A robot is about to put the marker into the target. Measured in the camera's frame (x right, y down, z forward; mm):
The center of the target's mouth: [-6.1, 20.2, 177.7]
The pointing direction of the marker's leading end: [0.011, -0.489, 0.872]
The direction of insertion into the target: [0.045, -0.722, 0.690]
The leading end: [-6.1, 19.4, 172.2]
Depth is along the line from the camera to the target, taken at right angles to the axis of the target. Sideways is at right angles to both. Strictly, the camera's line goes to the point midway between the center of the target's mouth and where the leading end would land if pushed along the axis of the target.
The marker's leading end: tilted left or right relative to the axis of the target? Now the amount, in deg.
left, 1°
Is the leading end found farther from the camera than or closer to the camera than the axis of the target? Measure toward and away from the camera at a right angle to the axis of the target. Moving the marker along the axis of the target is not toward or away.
closer
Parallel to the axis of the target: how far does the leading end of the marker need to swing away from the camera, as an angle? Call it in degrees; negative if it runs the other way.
-17
